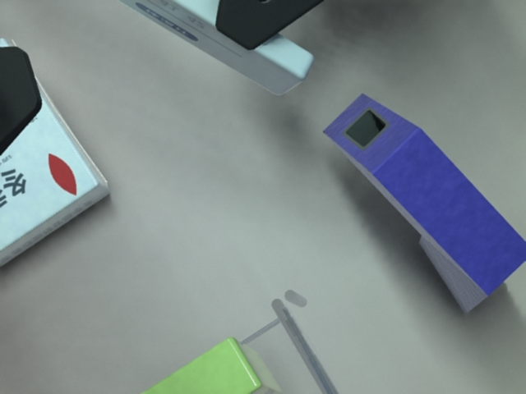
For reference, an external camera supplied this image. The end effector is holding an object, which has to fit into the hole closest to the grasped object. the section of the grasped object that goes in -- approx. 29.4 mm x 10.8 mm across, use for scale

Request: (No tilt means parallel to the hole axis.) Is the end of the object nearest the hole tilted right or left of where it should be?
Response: right
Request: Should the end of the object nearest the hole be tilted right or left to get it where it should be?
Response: left
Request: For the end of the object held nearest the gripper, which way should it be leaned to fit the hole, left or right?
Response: right
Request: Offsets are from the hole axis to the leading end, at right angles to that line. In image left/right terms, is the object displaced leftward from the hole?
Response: Yes
